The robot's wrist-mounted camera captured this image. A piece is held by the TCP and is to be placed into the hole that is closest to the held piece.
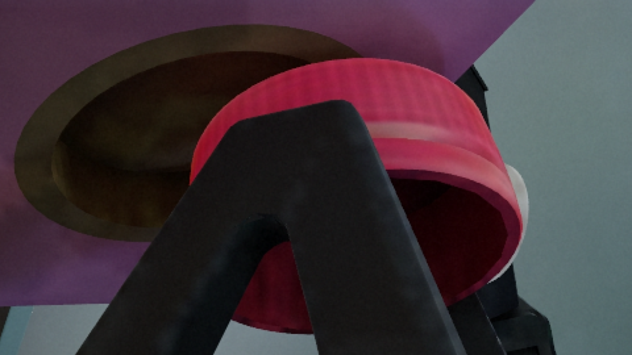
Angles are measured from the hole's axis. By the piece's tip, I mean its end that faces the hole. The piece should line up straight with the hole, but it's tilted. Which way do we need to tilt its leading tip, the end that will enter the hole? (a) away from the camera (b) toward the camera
b
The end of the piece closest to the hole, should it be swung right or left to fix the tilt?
It should be swung left.
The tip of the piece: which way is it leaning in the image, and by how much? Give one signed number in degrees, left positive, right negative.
-7.8°
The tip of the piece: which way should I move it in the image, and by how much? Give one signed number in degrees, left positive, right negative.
7.8°
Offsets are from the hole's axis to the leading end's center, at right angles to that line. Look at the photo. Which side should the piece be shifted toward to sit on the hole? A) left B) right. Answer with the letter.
A
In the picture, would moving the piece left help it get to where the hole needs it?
Yes
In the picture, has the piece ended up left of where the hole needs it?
No
